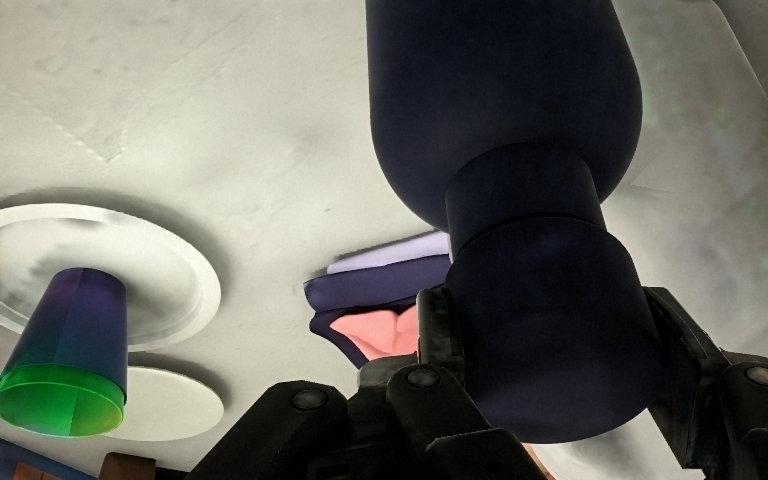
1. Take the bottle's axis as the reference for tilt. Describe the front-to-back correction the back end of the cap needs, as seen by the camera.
Leaning away from the camera
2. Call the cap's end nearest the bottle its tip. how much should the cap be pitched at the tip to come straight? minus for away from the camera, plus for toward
+10°
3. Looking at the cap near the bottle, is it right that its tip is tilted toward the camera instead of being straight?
No
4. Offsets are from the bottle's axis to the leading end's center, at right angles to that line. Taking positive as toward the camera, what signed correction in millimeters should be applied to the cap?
-2 mm
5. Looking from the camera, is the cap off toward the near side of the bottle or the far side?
Near side
